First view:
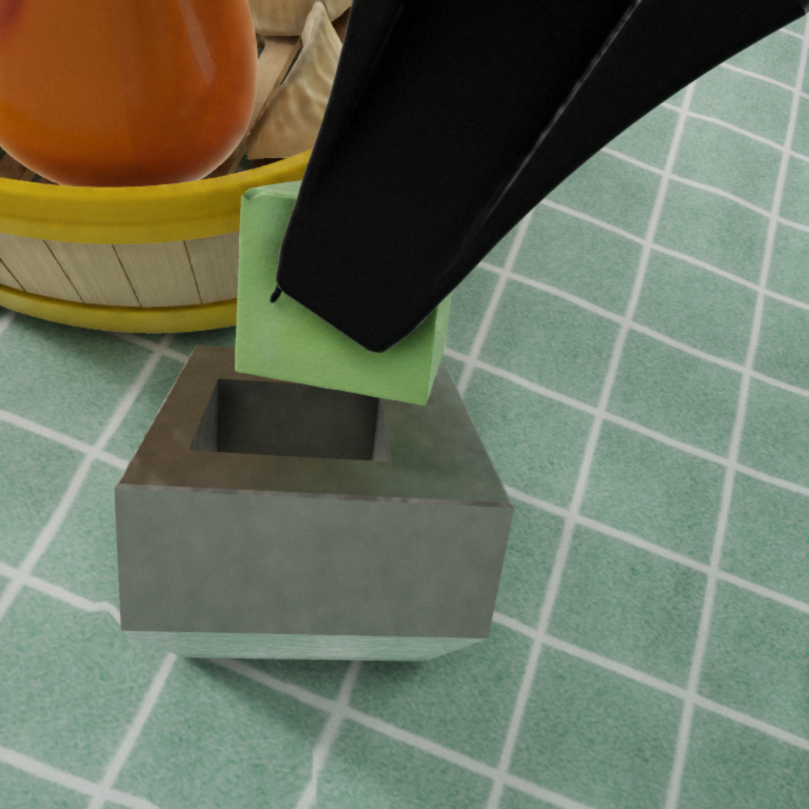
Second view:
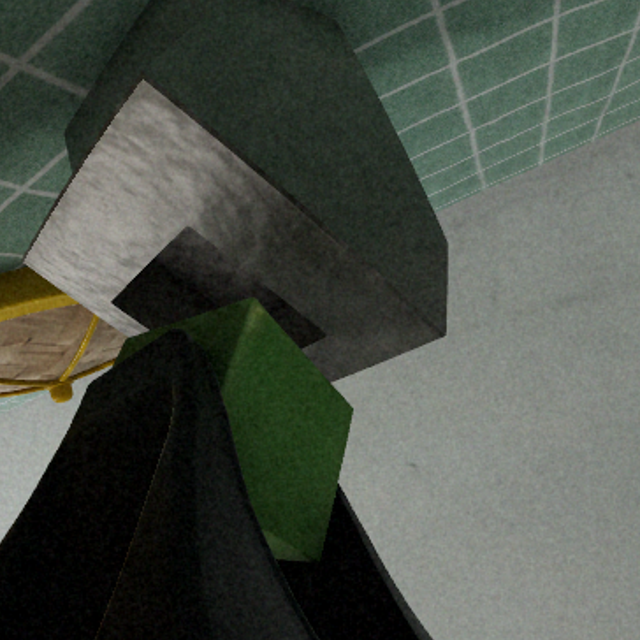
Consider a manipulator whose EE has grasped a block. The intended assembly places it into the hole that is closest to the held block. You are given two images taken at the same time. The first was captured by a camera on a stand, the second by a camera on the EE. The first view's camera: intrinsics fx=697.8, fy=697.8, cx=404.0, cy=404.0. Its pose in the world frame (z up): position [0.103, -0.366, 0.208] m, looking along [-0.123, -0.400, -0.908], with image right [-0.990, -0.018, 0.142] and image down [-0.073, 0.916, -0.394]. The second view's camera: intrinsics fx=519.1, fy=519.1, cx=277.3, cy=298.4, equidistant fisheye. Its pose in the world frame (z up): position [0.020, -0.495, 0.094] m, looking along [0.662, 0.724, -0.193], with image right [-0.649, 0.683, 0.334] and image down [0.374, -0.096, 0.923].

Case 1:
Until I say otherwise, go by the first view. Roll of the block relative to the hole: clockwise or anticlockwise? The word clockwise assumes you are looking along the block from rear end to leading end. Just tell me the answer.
clockwise
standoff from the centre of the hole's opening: 14 mm
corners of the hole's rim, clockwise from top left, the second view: (108, 301), (188, 225), (329, 335), (228, 383)
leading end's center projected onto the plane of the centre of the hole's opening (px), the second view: (257, 316)
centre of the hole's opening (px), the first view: (297, 415)
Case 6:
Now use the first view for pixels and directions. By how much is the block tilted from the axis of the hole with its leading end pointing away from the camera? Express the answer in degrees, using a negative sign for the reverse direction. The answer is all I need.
-1
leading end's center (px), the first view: (350, 363)
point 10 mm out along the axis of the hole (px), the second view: (196, 353)
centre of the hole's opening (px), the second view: (210, 317)
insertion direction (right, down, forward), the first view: [-0.11, 0.92, 0.37]
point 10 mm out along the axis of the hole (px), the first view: (299, 370)
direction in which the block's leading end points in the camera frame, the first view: [-0.12, 0.93, 0.35]
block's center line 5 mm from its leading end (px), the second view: (230, 392)
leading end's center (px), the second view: (238, 371)
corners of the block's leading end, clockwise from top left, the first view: (233, 375), (290, 329), (444, 353), (427, 407)
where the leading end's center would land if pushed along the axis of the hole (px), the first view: (344, 430)
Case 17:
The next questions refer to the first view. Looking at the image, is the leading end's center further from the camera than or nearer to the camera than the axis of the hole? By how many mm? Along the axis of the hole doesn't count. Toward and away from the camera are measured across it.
6 mm nearer
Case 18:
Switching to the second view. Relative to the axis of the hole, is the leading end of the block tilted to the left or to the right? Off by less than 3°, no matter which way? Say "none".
none
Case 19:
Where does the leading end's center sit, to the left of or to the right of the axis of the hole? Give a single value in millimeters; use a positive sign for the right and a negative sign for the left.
9
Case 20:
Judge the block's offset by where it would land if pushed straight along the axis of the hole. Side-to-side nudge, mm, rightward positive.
-9 mm
